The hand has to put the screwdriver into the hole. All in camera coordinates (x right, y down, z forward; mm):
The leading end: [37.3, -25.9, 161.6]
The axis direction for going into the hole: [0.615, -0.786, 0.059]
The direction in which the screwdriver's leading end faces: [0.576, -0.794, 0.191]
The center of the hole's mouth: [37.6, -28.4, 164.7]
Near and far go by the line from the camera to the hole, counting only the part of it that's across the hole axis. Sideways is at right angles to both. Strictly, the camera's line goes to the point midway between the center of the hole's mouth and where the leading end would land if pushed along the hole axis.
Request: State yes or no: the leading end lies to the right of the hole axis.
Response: yes
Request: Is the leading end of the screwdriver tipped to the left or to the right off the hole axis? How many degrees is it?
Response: left, 3 deg
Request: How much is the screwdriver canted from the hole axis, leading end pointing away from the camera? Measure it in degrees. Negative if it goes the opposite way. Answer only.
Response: 7
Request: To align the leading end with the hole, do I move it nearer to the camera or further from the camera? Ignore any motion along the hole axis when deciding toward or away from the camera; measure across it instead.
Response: further
